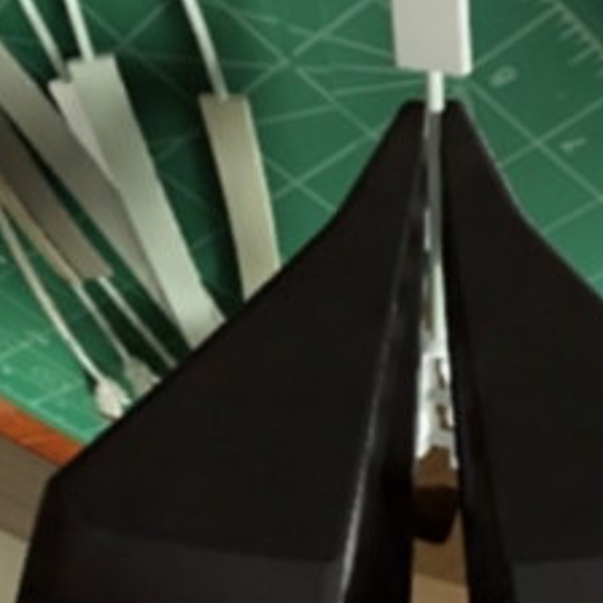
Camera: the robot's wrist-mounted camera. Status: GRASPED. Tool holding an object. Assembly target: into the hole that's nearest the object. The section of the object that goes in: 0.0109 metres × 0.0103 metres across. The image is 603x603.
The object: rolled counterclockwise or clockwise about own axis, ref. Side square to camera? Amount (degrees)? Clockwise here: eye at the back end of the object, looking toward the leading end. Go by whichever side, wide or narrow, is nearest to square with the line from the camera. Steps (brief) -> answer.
Across its leading end, its midline runs from [420, 444] to [472, 458]
Square to the camera, that would run from [418, 453] to [474, 449]
So it's rolled about 27° clockwise
Answer: clockwise, 27 degrees
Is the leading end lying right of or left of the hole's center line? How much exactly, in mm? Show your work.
Leading end at [446, 451], hole at [424, 510]
Gap along the axis ≈ 16.9 mm
Pushed straight in, it lands at [450, 483]
Its miss has a component of 30.8 px right
Scale that way ≈ 5.07 px/mm
Offset = 30.8 / 5.07 = 6.1 mm
Answer: right, 6.1 mm
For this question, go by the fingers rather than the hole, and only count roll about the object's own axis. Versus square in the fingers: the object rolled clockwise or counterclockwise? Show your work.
Across its leading end, its midline runs from [420, 444] to [472, 458]
Square in the fingers, that would run from [418, 452] to [474, 450]
So it's rolled about 23° clockwise
Answer: clockwise
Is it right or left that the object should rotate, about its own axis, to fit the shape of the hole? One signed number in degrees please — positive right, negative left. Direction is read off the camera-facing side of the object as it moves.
+4
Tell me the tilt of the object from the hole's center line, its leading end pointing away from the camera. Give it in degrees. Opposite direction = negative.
-12
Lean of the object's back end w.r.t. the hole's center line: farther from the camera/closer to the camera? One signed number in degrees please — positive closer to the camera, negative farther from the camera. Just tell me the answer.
-12
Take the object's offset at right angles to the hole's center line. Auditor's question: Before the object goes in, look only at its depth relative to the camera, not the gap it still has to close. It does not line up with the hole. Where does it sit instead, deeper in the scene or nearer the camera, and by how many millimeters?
Deeper in the scene, 5.4 mm
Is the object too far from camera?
Yes
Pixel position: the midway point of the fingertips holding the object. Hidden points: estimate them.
[434, 132]
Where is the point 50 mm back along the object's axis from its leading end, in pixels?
[426, 256]
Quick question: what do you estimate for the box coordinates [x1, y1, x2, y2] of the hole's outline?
[382, 474, 465, 547]
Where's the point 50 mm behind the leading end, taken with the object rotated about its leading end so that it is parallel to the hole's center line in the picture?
[428, 307]
